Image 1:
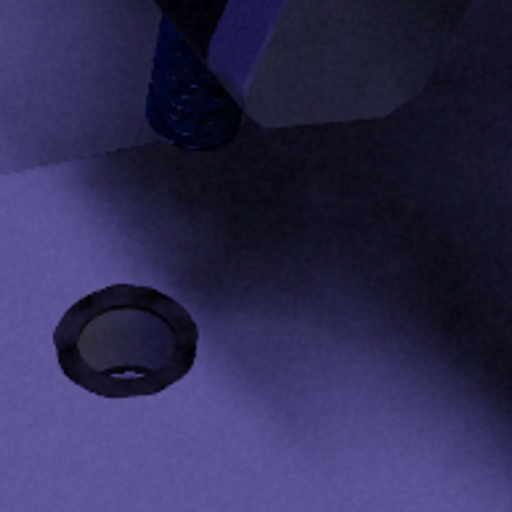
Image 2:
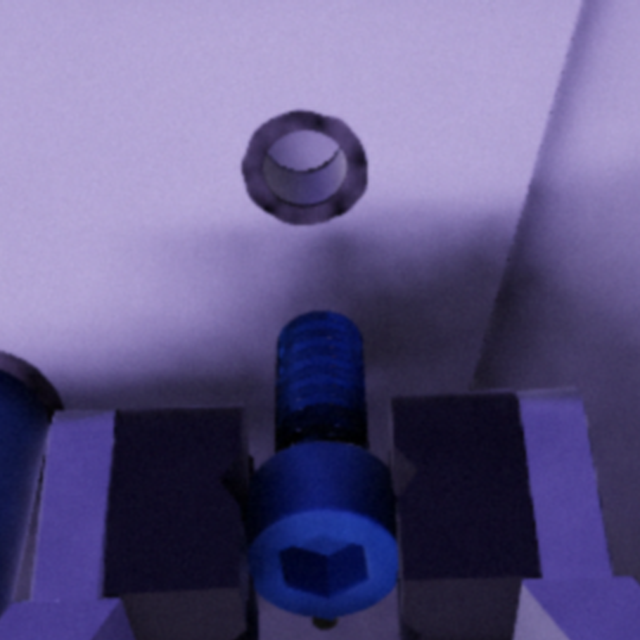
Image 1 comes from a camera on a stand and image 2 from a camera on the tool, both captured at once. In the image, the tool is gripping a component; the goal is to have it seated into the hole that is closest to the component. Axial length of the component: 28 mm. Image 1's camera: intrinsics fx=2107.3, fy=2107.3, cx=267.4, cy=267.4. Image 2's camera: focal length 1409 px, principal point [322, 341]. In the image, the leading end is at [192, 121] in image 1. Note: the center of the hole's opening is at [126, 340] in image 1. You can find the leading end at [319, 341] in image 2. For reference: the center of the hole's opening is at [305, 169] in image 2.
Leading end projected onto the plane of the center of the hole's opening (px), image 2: [309, 227]
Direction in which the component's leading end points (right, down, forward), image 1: [-0.17, 0.69, 0.70]

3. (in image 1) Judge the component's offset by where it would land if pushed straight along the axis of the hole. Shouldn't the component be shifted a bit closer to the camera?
Yes

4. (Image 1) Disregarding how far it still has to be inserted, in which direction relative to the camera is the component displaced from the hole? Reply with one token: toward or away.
away

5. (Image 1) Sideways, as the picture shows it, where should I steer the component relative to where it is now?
Further left

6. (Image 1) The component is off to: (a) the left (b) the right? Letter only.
b
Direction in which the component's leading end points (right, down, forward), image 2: [-0.02, -0.62, 0.78]
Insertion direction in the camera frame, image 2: [-0.05, -0.51, 0.86]
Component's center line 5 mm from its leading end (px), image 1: [200, 75]
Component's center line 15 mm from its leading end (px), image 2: [321, 451]
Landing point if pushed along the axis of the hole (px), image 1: [190, 311]
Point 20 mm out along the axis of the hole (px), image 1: [122, 183]
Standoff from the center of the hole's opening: 24 mm
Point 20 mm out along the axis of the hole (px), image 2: [313, 258]

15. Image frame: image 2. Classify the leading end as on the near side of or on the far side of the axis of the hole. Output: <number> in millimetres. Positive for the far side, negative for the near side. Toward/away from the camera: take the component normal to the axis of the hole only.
7

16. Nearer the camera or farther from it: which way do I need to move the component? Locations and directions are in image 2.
Nearer the camera.
